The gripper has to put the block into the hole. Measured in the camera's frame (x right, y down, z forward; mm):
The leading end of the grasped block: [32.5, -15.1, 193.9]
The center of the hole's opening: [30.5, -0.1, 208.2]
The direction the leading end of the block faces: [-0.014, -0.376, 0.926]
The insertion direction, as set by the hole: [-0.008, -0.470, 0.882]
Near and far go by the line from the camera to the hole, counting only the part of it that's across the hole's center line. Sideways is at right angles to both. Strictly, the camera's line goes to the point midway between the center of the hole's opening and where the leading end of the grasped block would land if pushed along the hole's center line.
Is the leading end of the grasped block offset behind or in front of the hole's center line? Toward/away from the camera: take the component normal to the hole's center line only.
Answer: In front
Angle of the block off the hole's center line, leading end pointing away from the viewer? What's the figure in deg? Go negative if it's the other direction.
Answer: 5
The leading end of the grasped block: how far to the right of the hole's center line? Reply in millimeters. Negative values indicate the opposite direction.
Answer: 8.8
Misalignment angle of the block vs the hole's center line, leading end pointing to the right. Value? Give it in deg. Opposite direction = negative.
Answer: -2
